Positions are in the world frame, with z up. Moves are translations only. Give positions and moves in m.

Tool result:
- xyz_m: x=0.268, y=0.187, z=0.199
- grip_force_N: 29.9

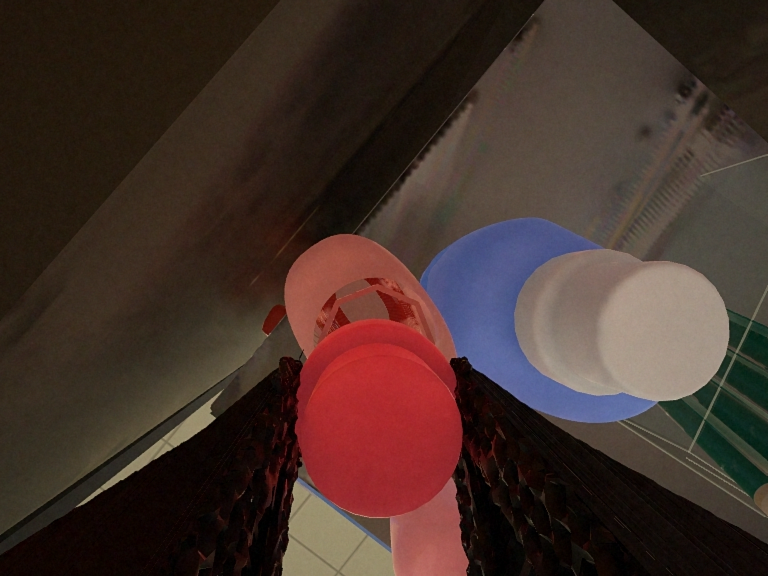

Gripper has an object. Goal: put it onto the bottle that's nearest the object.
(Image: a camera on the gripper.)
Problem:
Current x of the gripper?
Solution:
0.268 m
